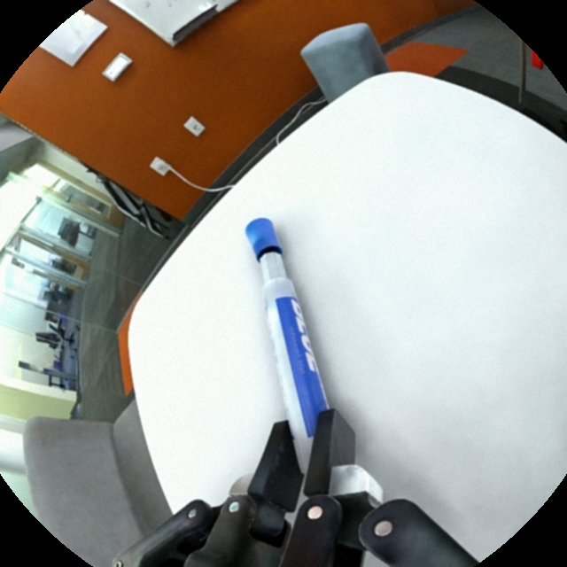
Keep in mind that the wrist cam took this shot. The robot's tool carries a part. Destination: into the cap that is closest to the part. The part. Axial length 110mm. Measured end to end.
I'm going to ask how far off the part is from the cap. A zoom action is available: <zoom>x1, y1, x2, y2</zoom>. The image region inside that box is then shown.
<zoom>210, 220, 310, 320</zoom>
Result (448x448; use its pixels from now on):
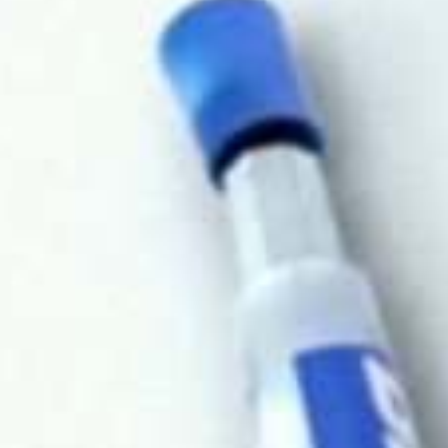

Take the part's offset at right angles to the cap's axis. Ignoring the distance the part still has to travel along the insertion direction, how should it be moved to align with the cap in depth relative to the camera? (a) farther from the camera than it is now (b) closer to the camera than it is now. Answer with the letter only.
b

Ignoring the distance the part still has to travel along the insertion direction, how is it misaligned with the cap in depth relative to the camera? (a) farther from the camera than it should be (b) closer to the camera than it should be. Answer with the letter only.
a

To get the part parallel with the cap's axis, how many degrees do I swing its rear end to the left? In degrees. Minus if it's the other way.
-6

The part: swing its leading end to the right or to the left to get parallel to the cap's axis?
left
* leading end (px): (271, 178)
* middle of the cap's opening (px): (266, 158)
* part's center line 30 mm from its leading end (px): (319, 379)
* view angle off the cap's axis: 50°
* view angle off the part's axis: 51°
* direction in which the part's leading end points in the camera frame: [-0.21, -0.81, 0.54]
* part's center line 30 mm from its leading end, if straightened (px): (347, 371)
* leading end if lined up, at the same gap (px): (270, 170)
